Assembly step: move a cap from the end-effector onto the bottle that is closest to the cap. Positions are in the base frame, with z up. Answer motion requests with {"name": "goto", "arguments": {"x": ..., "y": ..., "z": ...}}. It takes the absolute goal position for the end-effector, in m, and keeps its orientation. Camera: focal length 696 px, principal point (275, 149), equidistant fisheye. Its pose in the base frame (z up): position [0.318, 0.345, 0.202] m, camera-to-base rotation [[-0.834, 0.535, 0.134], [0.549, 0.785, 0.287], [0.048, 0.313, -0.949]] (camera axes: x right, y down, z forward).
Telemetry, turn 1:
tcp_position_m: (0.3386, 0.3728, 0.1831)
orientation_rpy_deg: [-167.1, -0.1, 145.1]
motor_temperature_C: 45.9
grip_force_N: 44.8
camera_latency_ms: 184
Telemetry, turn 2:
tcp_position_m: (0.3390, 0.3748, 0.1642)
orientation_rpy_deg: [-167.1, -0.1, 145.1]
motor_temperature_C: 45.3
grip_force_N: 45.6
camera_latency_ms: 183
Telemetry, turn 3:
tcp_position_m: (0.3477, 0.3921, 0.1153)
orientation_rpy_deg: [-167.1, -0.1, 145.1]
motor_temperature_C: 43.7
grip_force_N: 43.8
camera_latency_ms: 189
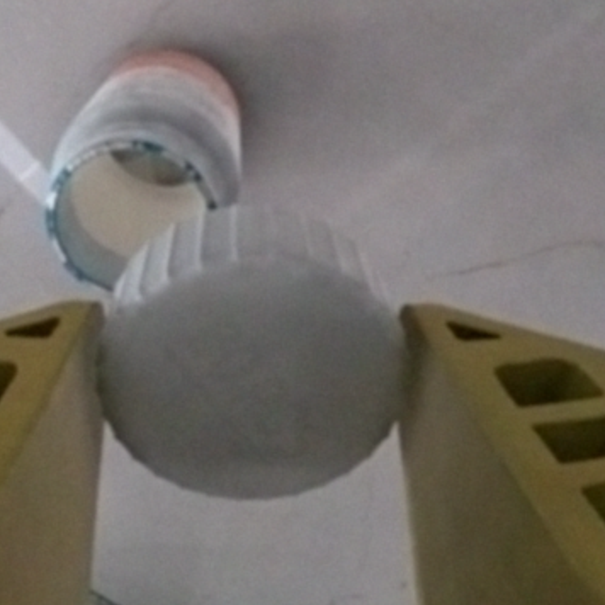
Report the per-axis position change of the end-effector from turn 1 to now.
(0.0091, 0.0193, -0.0678)
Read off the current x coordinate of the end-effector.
0.3477 m
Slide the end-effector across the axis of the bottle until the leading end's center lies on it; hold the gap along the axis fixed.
{"name": "goto", "arguments": {"x": 0.3669, "y": 0.3793, "z": 0.1153}}
